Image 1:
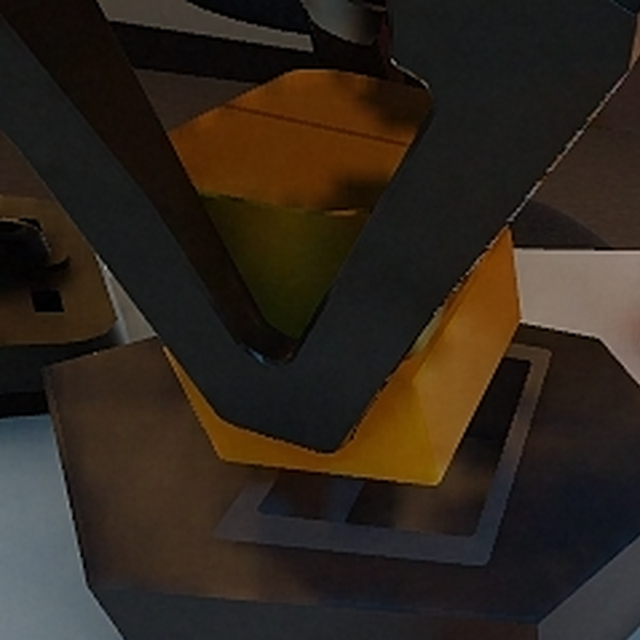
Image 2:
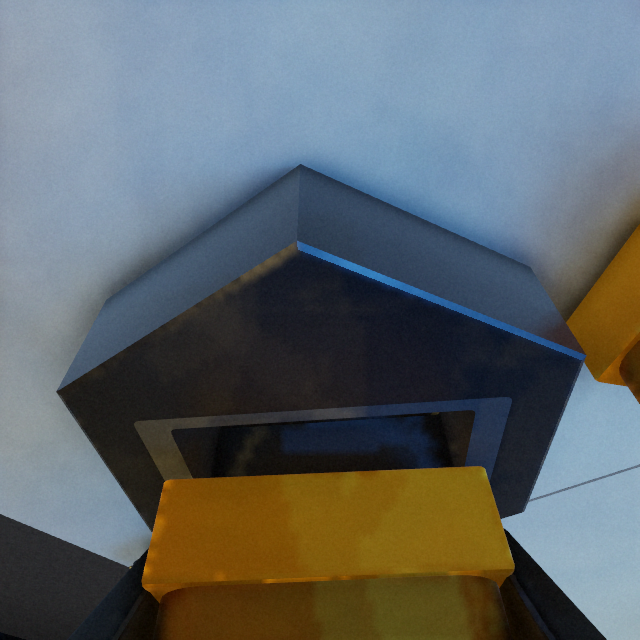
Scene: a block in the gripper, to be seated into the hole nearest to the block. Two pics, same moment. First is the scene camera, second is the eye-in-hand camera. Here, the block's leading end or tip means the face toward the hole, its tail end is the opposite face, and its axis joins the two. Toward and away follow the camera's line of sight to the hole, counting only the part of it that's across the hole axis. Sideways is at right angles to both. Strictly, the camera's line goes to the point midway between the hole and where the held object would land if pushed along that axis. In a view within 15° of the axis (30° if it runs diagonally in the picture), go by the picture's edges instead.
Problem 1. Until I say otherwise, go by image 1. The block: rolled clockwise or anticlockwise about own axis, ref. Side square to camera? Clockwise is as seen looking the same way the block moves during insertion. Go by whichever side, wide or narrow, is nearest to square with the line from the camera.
Clockwise
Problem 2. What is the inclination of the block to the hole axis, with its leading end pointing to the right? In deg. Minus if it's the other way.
3
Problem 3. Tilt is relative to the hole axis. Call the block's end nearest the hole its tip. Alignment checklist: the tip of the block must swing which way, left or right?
left
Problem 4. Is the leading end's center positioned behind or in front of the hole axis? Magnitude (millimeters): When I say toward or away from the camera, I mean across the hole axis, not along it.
1 mm behind
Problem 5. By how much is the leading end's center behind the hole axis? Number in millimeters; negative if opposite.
1
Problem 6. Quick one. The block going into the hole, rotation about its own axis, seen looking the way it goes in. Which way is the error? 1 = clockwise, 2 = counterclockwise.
1
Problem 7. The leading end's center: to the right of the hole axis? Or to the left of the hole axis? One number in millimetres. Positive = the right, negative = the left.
-2
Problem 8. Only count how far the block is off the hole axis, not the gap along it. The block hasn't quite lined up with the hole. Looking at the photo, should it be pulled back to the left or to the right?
It should be pulled back to the right.
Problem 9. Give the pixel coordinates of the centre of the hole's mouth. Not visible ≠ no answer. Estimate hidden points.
(418, 423)
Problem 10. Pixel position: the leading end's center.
(397, 376)
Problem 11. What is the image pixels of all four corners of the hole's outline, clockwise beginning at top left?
(375, 332), (532, 361), (473, 538), (254, 513)
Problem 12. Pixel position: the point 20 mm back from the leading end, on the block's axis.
(368, 265)
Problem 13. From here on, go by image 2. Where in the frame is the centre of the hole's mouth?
(326, 463)
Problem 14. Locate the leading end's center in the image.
(326, 507)
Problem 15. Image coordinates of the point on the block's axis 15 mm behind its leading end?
(329, 584)
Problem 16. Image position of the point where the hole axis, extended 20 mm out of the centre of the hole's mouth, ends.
(329, 553)
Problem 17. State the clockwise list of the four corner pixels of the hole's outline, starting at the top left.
(169, 429), (476, 409), (459, 491), (206, 506)
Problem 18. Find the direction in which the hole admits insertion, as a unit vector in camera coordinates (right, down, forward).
[-0.01, -0.65, 0.76]
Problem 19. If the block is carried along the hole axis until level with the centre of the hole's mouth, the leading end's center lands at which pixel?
(325, 468)
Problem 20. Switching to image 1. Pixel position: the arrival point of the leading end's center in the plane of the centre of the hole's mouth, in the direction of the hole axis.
(406, 420)
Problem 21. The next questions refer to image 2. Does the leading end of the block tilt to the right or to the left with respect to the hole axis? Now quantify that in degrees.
1° left
